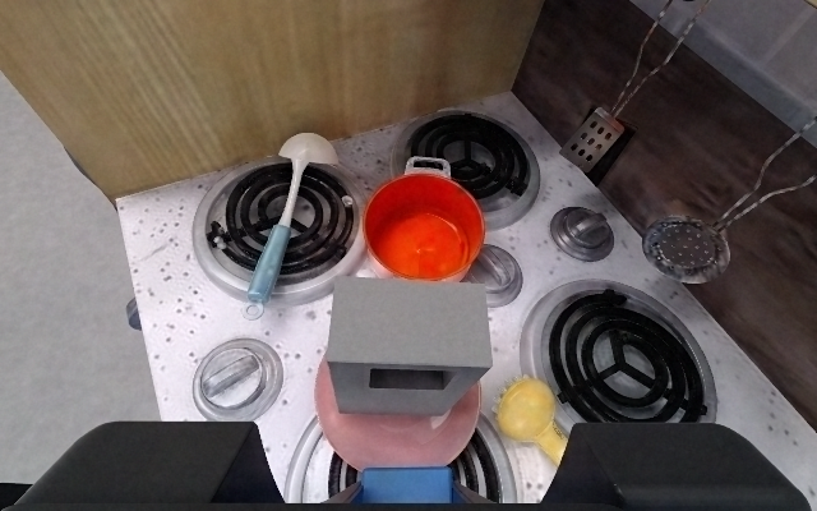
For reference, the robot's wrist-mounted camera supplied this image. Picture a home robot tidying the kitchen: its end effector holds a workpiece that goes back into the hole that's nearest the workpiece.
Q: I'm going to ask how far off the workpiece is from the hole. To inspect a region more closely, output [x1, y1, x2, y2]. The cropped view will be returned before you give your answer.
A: [310, 311, 510, 511]
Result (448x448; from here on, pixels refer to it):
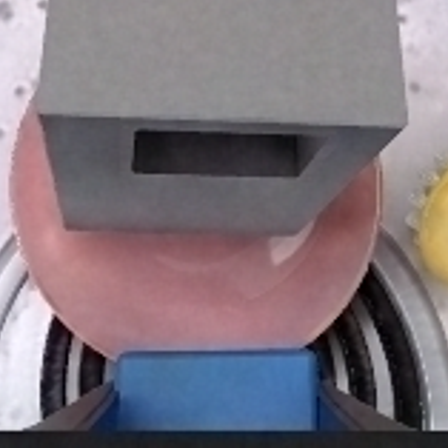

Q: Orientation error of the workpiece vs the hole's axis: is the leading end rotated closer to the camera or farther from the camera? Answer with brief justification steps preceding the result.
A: If it were straight, the workpiece would be seen about 88° from end-on
It's seen about 78° from end-on
Its back end leans 88 - 78 = 10° closer to the camera, so its leading end points farther from the camera
So: Farther

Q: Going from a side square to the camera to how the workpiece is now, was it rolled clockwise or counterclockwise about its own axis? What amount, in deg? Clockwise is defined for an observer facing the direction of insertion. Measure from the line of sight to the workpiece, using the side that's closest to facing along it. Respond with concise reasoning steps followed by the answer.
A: Across its leading end, its midline runs from (132,371) to (318,369)
Square to the camera, that would run from (131,369) to (318,371)
So it's rolled about 6° counterclockwise
So: 6° counterclockwise

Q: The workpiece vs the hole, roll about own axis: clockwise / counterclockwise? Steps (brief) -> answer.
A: Across its leading end, its midline runs from (132,371) to (318,369)
Matched to the hole, that would run from (131,367) to (316,373)
So it's rolled about 12° counterclockwise
So: Counterclockwise
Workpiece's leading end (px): (224,370)
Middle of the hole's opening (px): (223,156)
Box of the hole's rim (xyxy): [131, 129, 330, 178]
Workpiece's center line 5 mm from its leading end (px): (224,405)
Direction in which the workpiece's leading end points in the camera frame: [0.01, -0.77, 0.64]

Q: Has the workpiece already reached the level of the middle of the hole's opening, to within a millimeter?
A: No
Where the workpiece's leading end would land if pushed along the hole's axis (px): (225,151)
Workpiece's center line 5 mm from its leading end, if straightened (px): (224,406)
